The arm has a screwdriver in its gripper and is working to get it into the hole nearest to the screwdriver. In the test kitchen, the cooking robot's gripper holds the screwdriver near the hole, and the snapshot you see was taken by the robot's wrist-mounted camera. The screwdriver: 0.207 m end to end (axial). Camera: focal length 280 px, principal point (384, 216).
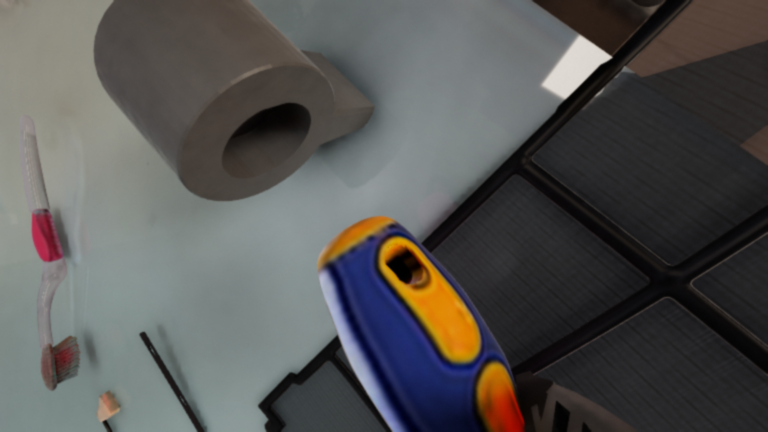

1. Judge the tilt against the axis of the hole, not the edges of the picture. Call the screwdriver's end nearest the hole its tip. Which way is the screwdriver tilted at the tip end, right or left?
Right
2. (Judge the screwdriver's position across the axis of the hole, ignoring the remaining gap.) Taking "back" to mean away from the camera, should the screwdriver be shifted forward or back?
back
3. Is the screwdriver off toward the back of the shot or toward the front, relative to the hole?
Toward the front
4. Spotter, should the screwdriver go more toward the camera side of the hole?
No
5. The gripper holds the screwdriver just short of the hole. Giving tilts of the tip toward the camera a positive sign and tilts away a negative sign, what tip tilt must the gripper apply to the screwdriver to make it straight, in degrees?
-3°
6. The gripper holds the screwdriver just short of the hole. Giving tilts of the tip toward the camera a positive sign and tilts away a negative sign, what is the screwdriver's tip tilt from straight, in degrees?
+3°
